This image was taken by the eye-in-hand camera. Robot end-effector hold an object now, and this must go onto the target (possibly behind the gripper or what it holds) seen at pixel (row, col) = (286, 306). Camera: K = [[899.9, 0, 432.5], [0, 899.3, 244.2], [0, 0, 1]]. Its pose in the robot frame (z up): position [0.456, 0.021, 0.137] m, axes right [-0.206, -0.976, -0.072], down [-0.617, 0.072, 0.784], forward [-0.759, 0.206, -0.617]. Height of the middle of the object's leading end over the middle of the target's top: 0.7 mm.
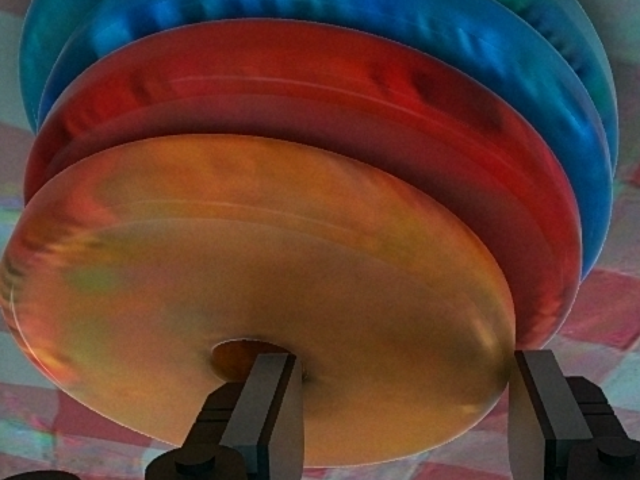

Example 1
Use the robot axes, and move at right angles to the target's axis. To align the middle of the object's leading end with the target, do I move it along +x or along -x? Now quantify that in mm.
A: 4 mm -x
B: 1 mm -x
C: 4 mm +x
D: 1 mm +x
D
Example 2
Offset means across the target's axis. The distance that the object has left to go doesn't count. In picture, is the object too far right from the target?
No
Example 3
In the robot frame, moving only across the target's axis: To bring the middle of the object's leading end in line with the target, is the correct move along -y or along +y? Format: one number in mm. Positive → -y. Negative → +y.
7
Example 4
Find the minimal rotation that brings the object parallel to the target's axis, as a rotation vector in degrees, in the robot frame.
[0, 0, 0]
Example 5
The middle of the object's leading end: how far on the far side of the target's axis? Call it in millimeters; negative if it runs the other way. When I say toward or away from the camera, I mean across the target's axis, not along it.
4
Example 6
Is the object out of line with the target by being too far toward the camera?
No
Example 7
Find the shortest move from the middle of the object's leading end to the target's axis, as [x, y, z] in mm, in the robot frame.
[1.4, -6.9, 0.0]
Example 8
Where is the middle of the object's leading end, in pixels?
(272, 296)
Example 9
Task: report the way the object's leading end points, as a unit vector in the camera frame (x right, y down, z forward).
[0.07, -0.78, 0.62]
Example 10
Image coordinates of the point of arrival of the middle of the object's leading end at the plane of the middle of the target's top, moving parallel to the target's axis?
(273, 293)
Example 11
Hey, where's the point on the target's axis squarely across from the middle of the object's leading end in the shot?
(306, 289)
